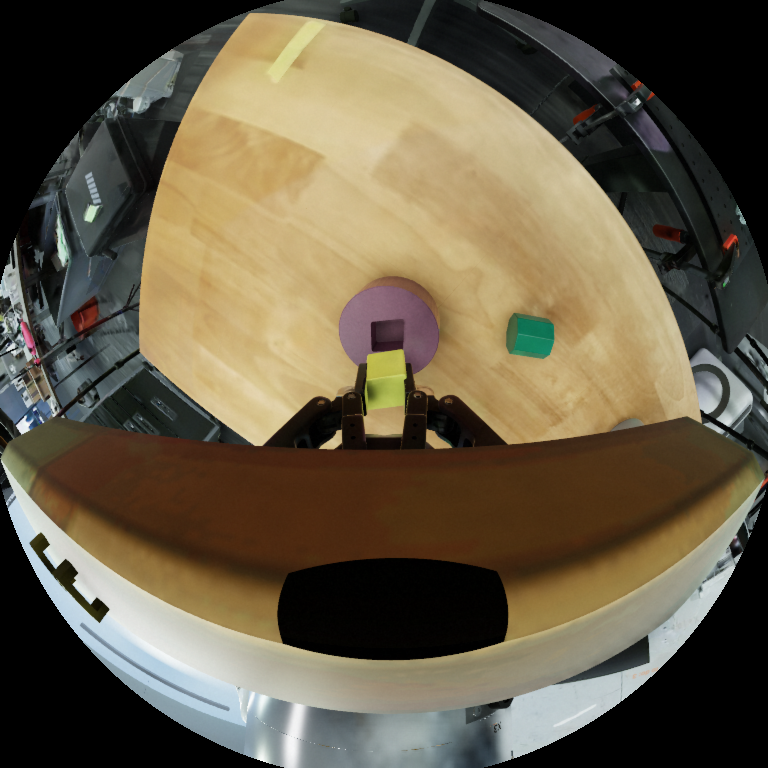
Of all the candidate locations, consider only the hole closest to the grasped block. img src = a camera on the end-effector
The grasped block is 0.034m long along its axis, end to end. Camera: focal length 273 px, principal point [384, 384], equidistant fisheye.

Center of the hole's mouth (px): [387, 335]
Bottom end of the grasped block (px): [385, 366]
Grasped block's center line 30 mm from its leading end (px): [385, 389]
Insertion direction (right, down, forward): [0.19, -0.56, 0.81]
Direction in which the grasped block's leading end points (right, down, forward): [0.01, -0.60, 0.80]
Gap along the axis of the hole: 35 mm
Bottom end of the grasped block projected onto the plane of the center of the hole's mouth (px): [392, 347]

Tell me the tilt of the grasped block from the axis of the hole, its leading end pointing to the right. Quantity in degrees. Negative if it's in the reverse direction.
-10

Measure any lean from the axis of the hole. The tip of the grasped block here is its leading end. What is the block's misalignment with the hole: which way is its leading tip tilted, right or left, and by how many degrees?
Left, 10 degrees

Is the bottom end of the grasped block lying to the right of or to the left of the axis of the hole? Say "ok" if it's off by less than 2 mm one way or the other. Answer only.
Right

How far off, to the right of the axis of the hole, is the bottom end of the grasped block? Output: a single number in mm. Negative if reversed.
8

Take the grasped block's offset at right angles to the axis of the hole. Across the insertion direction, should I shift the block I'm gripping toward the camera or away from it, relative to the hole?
I should shift it toward the camera.

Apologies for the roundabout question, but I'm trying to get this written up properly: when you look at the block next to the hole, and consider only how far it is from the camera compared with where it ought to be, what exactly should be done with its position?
Move it closer to the camera
